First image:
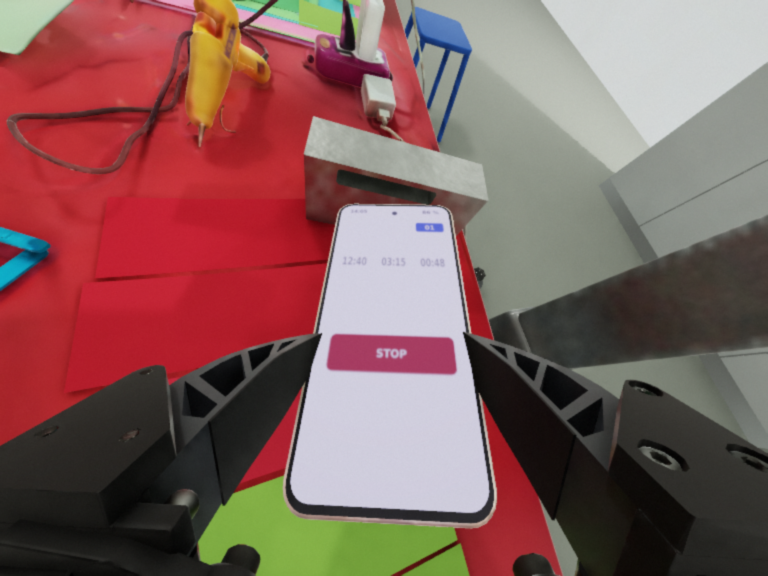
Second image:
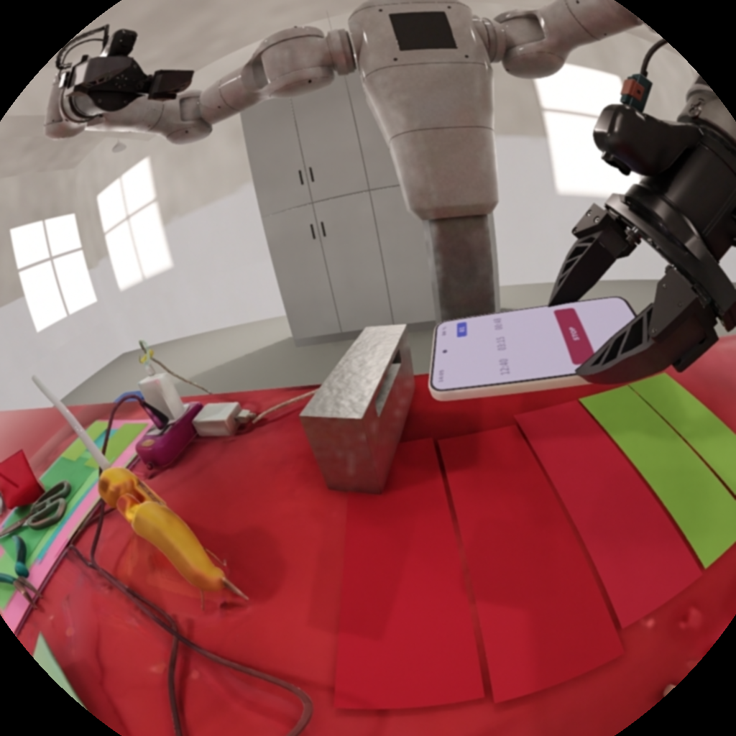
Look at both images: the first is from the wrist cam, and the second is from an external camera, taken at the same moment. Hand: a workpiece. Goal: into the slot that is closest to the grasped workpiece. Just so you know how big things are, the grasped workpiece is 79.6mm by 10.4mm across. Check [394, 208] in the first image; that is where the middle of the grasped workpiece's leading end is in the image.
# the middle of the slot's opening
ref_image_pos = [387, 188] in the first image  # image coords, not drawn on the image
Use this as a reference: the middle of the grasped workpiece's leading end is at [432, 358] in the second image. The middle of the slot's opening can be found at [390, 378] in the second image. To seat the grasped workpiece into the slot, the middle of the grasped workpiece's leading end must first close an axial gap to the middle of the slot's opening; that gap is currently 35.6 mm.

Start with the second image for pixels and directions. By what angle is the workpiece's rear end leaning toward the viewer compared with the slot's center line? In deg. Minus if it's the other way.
6
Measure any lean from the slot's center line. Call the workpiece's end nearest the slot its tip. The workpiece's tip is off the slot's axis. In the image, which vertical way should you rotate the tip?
Up
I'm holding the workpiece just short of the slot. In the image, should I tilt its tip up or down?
Up
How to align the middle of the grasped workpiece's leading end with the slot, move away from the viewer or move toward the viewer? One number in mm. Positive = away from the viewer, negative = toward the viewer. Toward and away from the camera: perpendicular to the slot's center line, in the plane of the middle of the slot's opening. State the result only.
6
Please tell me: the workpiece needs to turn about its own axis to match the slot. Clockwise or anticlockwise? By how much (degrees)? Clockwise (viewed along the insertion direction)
Clockwise, 16°
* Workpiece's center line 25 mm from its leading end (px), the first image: [394, 233]
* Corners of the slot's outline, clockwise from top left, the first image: [337, 168], [437, 193], [430, 205], [335, 183]
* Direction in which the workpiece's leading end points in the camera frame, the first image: [0.04, -0.84, 0.53]
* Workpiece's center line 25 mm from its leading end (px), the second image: [465, 354]
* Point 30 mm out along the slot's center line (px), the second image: [427, 378]
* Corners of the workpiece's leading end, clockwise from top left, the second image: [433, 325], [436, 334], [430, 397], [427, 388]
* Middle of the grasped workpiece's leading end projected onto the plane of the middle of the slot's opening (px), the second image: [387, 359]
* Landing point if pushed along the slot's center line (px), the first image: [395, 173]
